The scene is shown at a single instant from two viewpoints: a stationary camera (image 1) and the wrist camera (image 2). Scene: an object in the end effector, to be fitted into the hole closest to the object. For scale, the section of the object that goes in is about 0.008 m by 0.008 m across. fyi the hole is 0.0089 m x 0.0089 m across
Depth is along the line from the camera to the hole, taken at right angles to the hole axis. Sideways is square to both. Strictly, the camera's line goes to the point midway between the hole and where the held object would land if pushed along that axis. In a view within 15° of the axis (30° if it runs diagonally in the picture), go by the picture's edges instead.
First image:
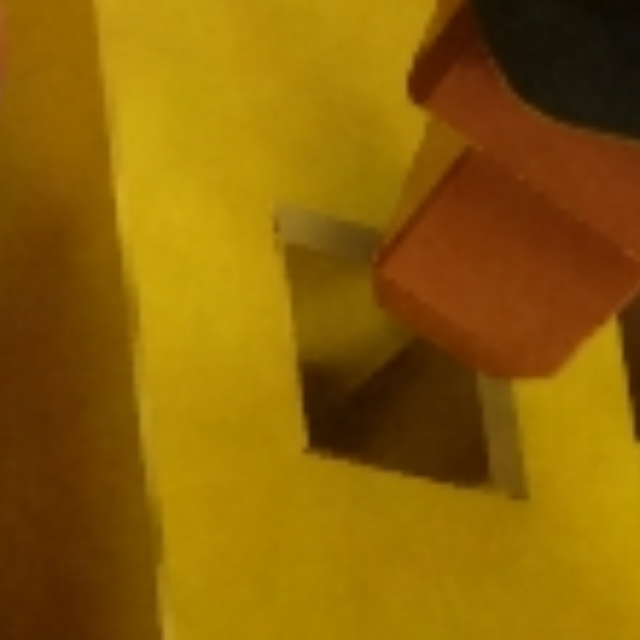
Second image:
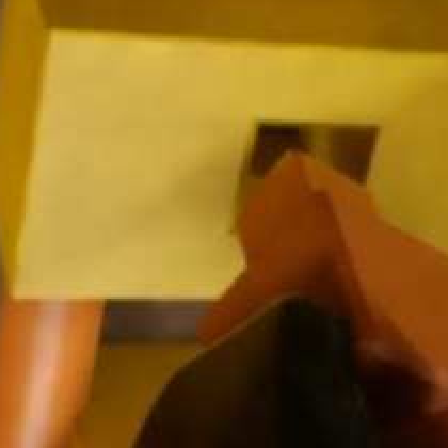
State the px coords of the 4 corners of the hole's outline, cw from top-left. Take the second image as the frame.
(256, 125), (371, 130), (347, 231), (235, 228)
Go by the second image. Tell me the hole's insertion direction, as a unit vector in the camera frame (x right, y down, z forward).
[-0.31, -0.52, 0.79]
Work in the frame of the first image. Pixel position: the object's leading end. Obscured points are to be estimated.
(451, 295)
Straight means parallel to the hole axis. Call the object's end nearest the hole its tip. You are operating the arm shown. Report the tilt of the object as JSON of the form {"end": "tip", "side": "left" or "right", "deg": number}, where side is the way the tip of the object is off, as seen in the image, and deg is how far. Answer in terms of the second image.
{"end": "tip", "side": "right", "deg": 5}
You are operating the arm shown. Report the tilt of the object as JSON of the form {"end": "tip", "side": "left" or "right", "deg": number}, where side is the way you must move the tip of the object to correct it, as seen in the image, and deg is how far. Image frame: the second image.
{"end": "tip", "side": "left", "deg": 5}
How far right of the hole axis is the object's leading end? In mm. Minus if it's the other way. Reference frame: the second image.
-0.7
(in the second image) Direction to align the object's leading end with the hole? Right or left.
Right
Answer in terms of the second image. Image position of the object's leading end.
(296, 185)
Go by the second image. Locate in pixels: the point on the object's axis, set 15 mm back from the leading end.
(336, 309)
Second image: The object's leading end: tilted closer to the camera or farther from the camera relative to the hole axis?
Closer
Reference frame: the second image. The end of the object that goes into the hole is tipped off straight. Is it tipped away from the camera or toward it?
toward
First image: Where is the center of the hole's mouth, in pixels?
(402, 354)
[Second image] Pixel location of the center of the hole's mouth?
(303, 179)
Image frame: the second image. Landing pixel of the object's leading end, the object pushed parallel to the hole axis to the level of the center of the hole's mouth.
(288, 169)
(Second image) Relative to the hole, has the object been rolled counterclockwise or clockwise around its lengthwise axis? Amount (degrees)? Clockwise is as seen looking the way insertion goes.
26° clockwise
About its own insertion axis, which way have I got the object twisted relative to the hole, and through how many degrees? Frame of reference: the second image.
Clockwise, through 26 degrees.
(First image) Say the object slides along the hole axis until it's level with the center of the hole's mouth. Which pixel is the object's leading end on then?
(417, 325)
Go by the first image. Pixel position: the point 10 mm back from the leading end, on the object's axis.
(585, 142)
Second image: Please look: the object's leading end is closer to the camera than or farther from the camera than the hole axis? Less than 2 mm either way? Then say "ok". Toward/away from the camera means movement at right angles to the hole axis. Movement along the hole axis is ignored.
ok
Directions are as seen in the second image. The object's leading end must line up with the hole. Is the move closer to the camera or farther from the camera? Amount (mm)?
1.6 mm farther
